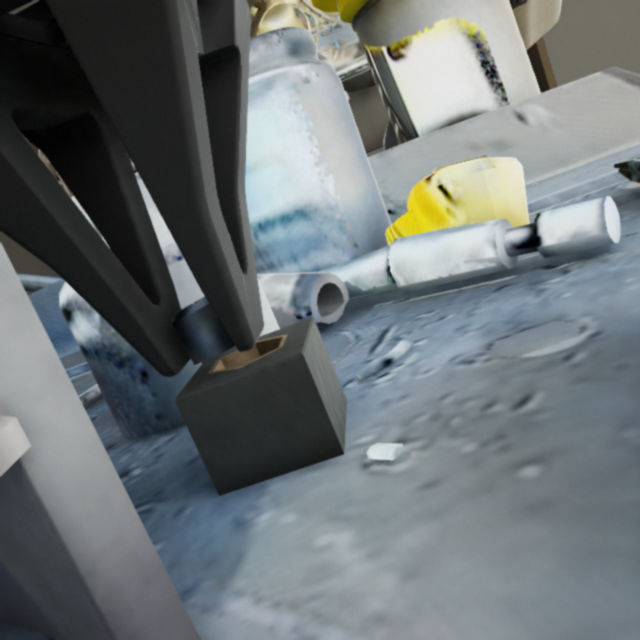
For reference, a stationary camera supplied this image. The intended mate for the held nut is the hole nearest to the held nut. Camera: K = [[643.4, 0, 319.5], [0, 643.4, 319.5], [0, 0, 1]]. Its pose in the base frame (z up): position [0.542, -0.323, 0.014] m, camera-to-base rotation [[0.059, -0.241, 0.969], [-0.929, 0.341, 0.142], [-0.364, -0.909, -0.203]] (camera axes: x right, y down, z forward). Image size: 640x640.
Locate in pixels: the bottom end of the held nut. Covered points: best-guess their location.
(226, 346)

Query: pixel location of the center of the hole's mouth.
(248, 353)

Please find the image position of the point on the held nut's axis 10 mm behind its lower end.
(205, 308)

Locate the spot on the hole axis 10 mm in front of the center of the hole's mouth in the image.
(231, 314)

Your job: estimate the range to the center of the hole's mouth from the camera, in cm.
15.0 cm

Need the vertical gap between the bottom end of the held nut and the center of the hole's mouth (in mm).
3.1 mm

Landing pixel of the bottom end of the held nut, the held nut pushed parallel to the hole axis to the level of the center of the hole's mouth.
(231, 358)

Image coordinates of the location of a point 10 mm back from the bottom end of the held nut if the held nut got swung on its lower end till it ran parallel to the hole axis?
(209, 307)

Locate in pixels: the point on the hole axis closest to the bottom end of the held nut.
(243, 341)

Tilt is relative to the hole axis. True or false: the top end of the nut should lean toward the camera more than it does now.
True

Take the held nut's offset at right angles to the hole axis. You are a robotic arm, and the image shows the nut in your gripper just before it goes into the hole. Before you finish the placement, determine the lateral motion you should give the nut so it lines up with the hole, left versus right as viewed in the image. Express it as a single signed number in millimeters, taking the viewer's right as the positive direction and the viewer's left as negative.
+4.0 mm

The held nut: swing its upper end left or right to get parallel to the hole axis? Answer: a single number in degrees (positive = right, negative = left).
+5.5

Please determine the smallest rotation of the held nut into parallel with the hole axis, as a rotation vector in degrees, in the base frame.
[7, -3, 0]

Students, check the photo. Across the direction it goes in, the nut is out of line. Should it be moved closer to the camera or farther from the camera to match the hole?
Closer

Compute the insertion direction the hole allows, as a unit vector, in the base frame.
[0.00, 0.00, -1.00]

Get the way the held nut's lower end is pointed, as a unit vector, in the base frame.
[-0.05, -0.11, -0.99]
